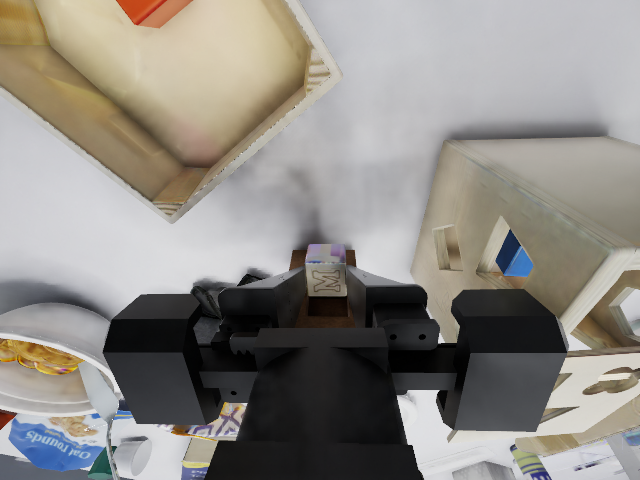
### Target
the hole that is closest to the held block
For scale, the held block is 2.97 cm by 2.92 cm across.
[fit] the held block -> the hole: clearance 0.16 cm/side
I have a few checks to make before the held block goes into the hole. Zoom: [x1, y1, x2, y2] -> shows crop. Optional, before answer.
[260, 240, 380, 360]
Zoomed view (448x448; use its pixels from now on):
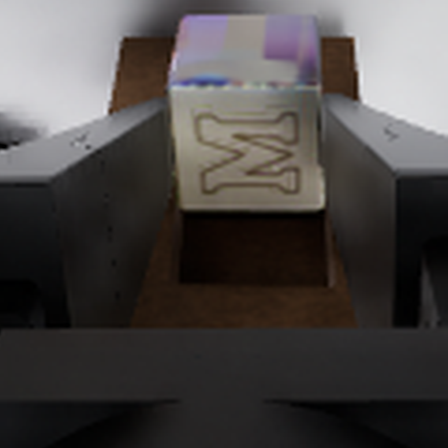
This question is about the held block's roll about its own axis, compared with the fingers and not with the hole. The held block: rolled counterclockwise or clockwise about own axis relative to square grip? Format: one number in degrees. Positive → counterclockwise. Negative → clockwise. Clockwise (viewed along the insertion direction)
-1
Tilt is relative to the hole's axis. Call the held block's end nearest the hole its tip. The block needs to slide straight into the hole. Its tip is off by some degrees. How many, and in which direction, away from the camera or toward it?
8 degrees, toward the camera.
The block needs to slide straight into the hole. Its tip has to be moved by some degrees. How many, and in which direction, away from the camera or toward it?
8 degrees, away from the camera.
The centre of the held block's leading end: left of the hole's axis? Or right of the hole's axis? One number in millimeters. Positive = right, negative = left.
+0.1
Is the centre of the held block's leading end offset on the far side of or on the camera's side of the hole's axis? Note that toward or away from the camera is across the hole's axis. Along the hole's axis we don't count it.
far side
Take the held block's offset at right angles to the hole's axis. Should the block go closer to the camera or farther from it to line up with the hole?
Closer
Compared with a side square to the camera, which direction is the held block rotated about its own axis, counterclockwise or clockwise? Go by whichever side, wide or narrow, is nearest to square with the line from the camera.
clockwise
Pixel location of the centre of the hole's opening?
(252, 222)
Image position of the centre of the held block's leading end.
(252, 168)
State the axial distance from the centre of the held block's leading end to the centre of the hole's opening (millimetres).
5.5 mm
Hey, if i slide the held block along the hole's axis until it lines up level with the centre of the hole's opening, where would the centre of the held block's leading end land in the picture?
(252, 186)
